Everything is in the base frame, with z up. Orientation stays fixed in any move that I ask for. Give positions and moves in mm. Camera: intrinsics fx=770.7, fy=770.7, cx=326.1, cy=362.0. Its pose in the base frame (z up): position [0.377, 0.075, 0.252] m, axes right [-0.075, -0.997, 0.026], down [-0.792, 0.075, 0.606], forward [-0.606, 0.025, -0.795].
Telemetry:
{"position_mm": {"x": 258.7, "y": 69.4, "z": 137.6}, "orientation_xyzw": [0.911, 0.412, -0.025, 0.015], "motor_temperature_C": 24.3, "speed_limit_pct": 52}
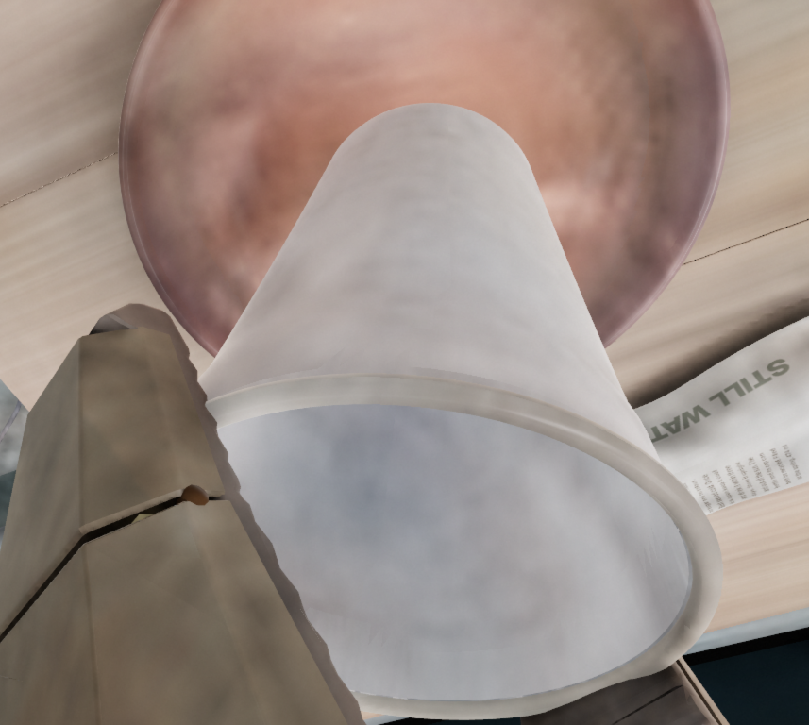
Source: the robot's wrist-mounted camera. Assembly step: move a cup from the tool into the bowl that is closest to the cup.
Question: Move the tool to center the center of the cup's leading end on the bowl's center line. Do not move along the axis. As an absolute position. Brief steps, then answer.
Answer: Now at {"x": 258.7, "y": 69.4, "z": 137.6}
Move by {"x": -18.4, "y": -3.3, "z": 0.0}
x: 258.7 - 18.4 = 240.3
y: 69.4 - 3.3 = 66.1
z: 137.6 + 0.0 = 137.6
=> {"x": 240.3, "y": 66.1, "z": 137.6}
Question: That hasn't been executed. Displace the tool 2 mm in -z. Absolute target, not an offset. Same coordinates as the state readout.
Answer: {"x": 258.7, "y": 69.4, "z": 135.6}
